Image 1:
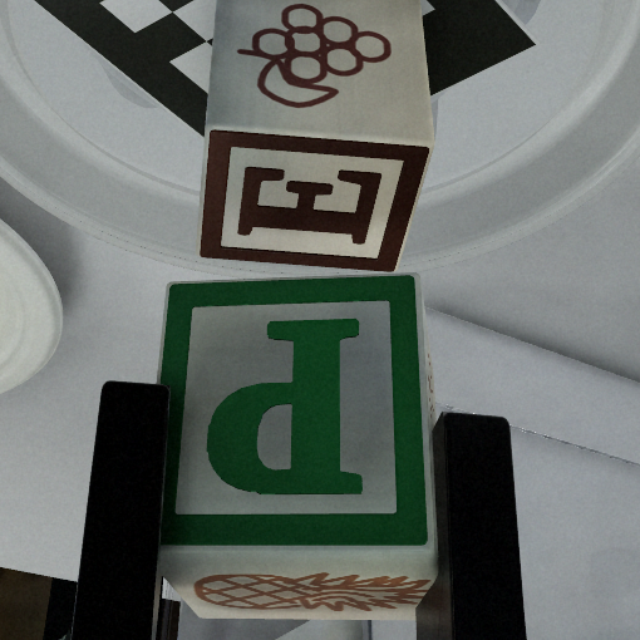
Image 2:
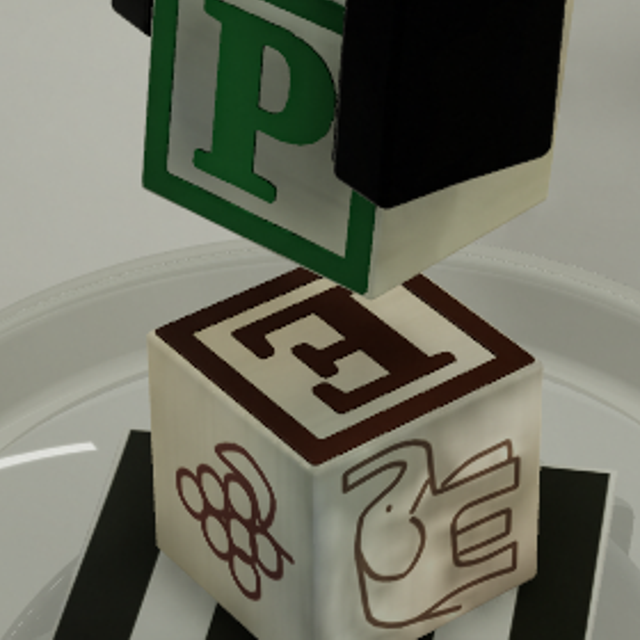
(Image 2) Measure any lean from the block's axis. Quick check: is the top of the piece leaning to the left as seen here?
No.

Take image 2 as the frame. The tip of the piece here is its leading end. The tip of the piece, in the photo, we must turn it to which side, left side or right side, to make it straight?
right

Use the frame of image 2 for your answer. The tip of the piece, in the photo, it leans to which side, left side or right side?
left

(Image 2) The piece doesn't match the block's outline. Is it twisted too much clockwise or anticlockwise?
anticlockwise

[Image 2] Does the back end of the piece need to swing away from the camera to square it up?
No
